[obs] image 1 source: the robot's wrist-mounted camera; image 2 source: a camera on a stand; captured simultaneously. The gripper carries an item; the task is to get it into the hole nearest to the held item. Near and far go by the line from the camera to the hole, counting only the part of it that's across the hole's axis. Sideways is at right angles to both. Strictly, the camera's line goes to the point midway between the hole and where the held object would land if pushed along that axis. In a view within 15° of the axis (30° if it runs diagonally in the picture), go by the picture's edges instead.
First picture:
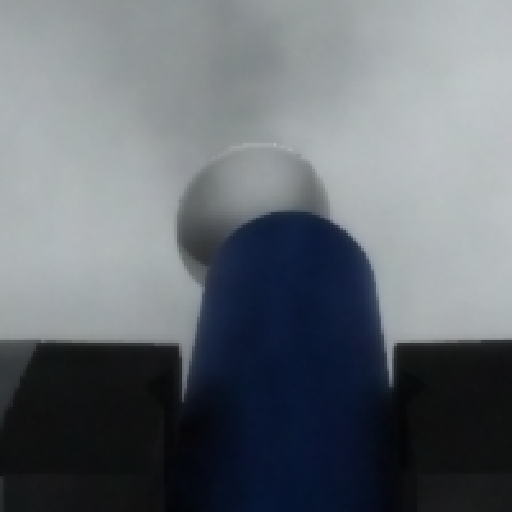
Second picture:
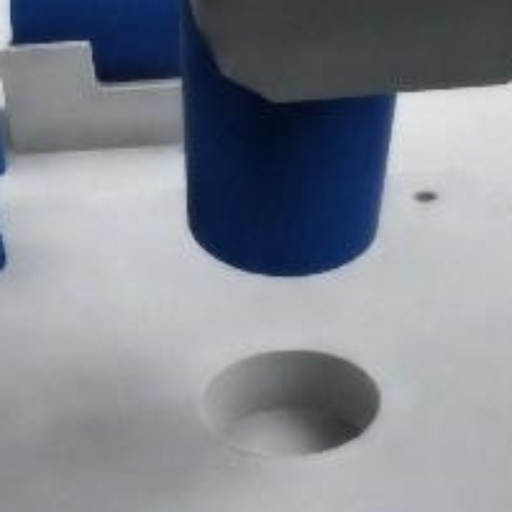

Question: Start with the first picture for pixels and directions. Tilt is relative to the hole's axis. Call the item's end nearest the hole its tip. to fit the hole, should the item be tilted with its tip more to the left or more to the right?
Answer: left
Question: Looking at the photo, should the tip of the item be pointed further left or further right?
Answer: It should be pointed further left.
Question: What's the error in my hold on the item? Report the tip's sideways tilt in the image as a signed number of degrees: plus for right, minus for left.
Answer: 12.2°
